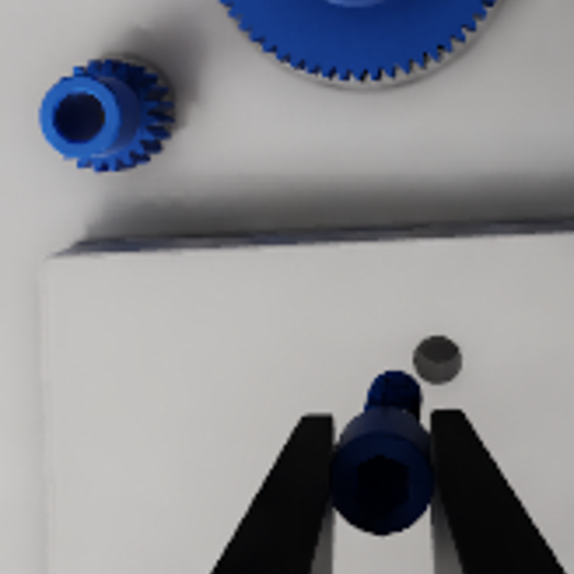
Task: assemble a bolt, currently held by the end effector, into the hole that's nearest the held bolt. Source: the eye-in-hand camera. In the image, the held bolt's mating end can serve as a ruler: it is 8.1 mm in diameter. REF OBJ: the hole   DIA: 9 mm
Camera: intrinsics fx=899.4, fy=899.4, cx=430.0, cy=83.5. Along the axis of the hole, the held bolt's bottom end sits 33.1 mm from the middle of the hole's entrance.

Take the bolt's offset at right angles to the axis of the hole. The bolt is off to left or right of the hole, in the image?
Left
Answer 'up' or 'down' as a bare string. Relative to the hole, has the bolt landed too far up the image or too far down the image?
up
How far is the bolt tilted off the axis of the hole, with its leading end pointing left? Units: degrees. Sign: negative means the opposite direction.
+0.4
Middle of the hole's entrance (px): (437, 359)
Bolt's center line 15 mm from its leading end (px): (388, 438)
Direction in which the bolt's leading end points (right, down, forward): [0.02, -0.03, 1.00]
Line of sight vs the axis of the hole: 15.5°
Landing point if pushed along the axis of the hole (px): (407, 339)
